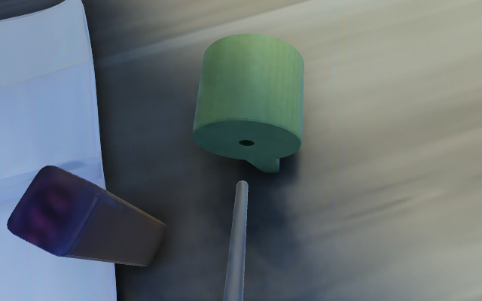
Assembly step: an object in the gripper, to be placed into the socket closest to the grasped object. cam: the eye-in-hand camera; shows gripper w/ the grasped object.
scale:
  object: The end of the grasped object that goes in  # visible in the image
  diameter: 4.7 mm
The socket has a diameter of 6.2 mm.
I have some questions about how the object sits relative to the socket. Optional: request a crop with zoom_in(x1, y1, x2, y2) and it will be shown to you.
zoom_in(170, 100, 360, 290)
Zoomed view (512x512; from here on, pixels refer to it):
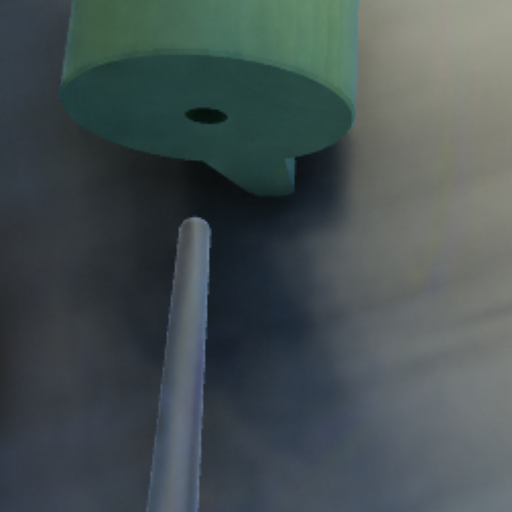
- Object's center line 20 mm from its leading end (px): (183, 370)
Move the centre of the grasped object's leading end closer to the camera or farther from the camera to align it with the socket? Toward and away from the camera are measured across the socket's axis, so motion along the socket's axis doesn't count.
Farther
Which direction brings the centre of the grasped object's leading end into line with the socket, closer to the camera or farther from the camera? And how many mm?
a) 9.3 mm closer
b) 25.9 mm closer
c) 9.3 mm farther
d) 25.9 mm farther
c
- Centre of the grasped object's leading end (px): (195, 219)
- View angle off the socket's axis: 69°
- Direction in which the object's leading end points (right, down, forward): [0.07, -0.86, 0.50]
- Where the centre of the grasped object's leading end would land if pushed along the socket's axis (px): (206, 91)
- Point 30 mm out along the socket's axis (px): (189, 322)
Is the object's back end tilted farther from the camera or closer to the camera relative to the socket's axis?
Closer
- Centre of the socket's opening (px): (206, 116)
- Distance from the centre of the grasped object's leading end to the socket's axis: 9.3 mm
